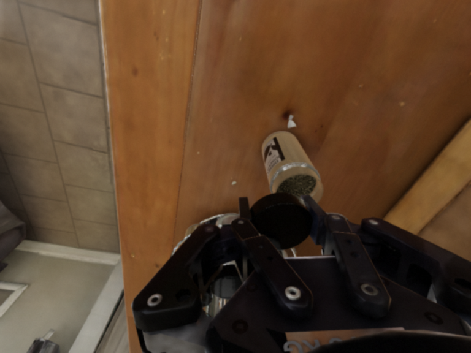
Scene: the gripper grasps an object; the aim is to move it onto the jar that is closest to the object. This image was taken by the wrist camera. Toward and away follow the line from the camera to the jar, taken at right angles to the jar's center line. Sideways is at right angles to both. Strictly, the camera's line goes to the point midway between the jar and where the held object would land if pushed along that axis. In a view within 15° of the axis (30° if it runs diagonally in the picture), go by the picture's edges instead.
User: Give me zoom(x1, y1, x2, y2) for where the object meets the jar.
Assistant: zoom(190, 150, 350, 310)
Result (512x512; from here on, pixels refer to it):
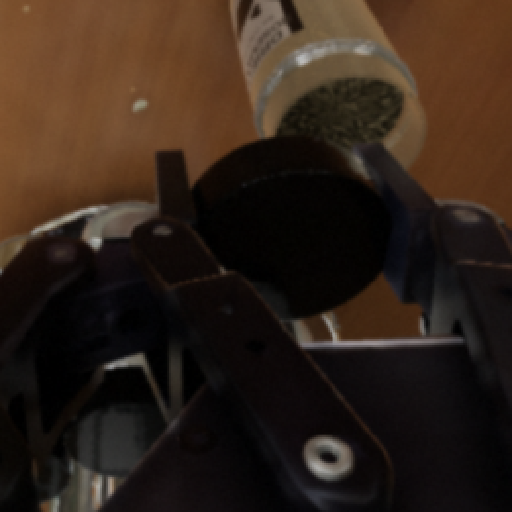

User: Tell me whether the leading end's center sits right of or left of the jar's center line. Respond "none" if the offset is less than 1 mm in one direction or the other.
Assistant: Left
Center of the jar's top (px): (346, 140)
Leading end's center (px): (279, 213)
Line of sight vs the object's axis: 44°
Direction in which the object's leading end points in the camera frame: [-0.05, -0.51, 0.86]
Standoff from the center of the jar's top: 21 mm
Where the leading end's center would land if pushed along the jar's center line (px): (265, 156)
